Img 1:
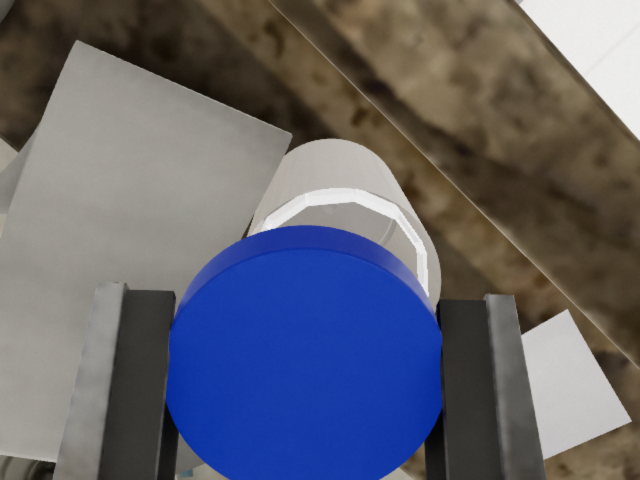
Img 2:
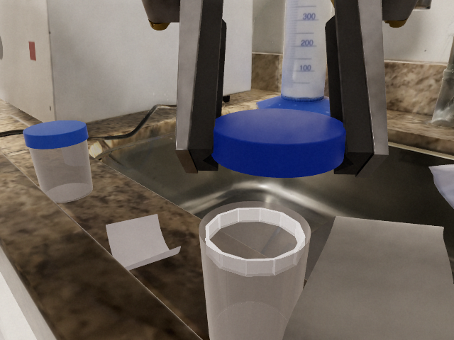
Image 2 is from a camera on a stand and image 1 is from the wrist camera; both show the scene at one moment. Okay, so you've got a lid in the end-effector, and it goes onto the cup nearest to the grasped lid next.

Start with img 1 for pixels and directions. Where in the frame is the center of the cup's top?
(338, 282)
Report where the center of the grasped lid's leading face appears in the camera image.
(305, 351)
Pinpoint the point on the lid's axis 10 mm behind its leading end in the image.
(305, 381)
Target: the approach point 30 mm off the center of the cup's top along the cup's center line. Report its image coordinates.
(345, 351)
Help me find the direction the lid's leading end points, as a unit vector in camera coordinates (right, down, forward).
[-0.02, -0.35, 0.94]
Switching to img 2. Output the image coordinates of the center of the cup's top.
(254, 231)
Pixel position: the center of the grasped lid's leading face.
(276, 151)
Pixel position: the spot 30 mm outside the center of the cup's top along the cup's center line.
(255, 160)
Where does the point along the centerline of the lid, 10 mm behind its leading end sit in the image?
(277, 123)
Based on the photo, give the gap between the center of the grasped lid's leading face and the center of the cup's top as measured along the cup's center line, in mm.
34.4
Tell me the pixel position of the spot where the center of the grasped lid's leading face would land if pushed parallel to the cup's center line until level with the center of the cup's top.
(272, 234)
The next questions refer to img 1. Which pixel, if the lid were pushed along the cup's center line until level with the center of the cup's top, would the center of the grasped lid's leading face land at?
(305, 272)
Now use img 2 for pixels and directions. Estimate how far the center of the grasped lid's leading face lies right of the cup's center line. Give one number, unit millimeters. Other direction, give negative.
7.2
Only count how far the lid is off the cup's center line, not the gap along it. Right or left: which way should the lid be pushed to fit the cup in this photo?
It should be pushed to the left.
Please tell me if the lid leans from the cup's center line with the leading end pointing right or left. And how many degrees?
0.1 deg left
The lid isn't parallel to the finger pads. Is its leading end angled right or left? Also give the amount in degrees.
0.1 deg left
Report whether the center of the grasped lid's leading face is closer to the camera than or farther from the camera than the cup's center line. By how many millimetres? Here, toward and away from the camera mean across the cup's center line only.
2.0 mm closer
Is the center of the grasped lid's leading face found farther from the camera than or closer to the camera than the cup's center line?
closer
